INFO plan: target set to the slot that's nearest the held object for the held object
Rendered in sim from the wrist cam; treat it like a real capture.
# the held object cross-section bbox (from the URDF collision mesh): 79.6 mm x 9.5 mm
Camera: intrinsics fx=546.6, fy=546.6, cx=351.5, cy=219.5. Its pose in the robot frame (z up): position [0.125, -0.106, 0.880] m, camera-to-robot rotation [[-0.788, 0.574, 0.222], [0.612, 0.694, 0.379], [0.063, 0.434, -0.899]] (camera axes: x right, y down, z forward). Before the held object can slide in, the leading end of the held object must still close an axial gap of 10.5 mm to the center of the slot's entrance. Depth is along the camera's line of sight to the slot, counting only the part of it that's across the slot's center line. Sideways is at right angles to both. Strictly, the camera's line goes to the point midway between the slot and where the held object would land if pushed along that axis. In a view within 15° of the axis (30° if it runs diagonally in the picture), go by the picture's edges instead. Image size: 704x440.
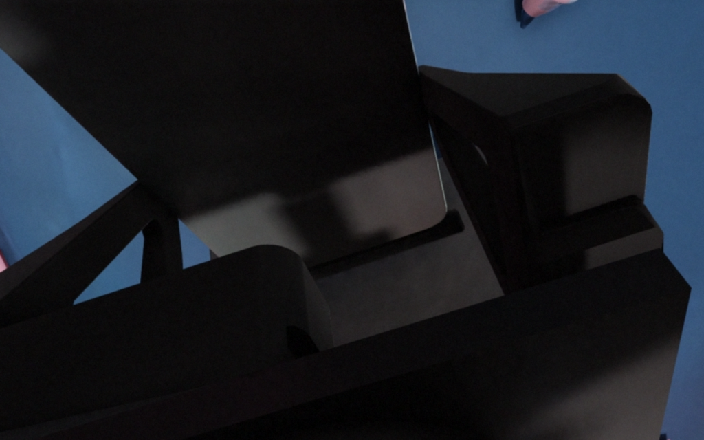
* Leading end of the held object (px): (345, 245)
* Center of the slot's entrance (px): (362, 251)
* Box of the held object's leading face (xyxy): [255, 205, 440, 285]
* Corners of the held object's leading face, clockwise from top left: (255, 264), (433, 205), (440, 226), (258, 285)
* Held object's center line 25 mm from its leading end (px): (326, 212)
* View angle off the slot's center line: 30.6°
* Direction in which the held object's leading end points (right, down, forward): [0.25, 0.49, 0.83]
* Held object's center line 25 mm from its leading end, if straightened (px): (326, 211)
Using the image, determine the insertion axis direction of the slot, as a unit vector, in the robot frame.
[0.28, 0.81, -0.51]
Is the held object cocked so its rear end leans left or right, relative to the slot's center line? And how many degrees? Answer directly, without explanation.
0.4° left
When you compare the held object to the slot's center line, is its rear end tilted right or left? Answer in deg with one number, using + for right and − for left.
-0.4
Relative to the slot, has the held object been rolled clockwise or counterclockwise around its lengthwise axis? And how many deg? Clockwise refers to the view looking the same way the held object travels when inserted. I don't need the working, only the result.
0.7° clockwise
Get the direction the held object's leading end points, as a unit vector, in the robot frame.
[0.27, 0.81, -0.52]
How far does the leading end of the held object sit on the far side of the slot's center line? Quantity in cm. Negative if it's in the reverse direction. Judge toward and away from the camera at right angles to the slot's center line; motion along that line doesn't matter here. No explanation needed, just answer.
0.0
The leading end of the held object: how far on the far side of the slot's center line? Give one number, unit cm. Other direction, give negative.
0.0
